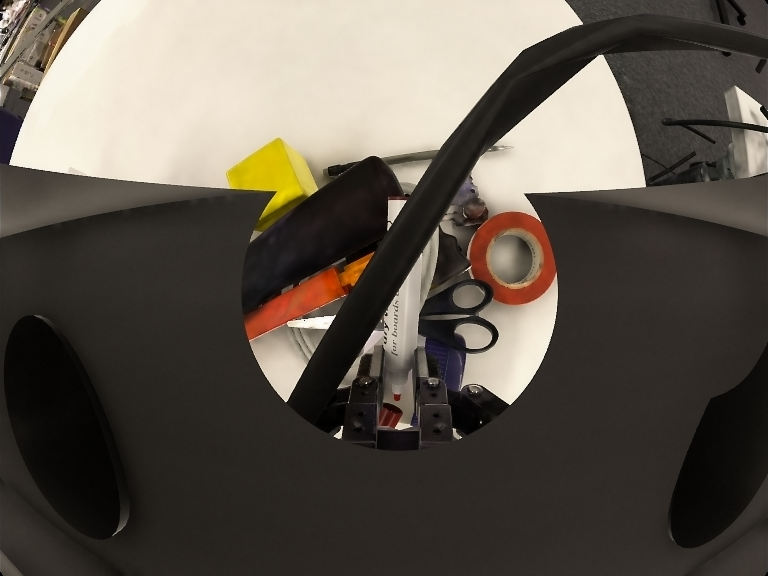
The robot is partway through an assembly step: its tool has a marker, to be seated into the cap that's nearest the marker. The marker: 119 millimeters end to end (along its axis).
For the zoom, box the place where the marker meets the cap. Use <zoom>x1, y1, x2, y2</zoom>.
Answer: <zoom>370, 350, 470, 450</zoom>
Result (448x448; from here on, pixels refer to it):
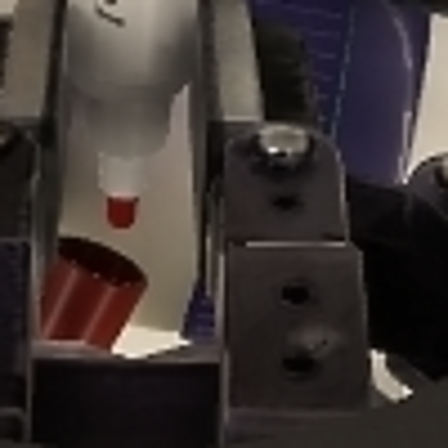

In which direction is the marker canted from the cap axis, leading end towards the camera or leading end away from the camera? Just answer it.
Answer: Away

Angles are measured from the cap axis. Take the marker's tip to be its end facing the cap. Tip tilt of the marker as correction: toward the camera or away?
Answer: As correction, the tip should be tilted 18° toward the camera.

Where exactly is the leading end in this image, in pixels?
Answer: [120, 225]

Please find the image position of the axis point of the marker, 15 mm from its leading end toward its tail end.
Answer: [126, 131]

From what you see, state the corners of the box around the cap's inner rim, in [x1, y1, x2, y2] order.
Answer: [59, 238, 142, 283]

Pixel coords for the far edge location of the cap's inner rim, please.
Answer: [107, 248]

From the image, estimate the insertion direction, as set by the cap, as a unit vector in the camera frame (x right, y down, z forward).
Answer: [-0.40, 0.92, 0.00]

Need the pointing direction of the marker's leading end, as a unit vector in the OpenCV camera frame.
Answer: [-0.03, 0.97, 0.23]

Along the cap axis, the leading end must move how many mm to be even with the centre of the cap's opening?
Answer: 6 mm

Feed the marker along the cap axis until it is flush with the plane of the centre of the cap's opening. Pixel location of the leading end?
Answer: [101, 265]

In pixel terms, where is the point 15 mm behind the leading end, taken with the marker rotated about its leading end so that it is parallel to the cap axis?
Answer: [166, 130]
